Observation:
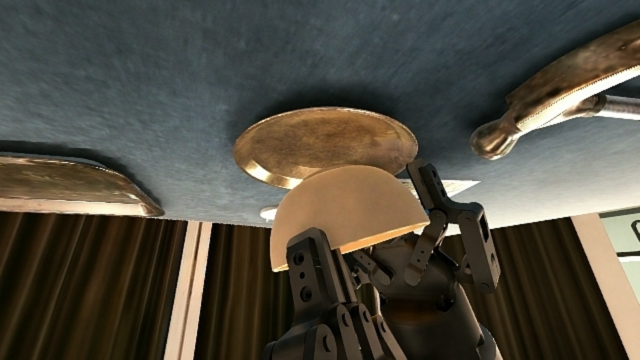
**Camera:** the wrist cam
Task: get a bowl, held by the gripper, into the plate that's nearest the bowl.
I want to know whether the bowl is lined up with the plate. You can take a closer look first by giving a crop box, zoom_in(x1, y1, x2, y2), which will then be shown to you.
zoom_in(130, 10, 480, 360)
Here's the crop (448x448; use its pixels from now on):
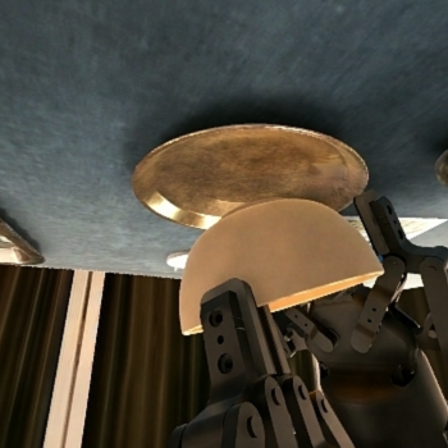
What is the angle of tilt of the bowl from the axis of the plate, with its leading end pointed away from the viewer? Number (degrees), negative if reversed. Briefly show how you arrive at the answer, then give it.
If it were straight, the bowl would be seen about 68° from end-on
It's seen about 71° from end-on
Its tail end leans 71 - 68 = 3° away from the viewer, so its leading end points toward the viewer
Answer: -3
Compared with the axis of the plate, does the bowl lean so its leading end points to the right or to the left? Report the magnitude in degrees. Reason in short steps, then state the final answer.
Leading end at (254, 215)
50 mm back along its center line: (279, 292)
If it were straight, that would be at (257, 296)
The difference has a component of 22.0 px to the right
At about 1.73 px/mm, that's 22.0 / 1.73 = 12.7 mm
Its tail end leans asin(12.7 / 50) = 15° that way, so its leading end points to the left
Answer: Left, 15°
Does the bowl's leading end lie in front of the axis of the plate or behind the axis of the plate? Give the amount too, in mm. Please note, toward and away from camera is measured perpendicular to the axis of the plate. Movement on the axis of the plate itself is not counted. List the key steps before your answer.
Leading end at (254, 215), plate at (250, 196)
Gap along the axis ≈ 9.3 mm
Pushed straight in, it lands at (254, 202)
Its miss has a component of 6.0 px away from the viewer
Scale that way ≈ 0.67 px/mm
Offset = 6.0 / 0.67 = 9.0 mm
Answer: Behind, 9.0 mm
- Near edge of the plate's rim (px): (247, 128)
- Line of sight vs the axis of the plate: 64°
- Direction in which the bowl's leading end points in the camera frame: [-0.28, -0.90, 0.33]
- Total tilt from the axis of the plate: 15°
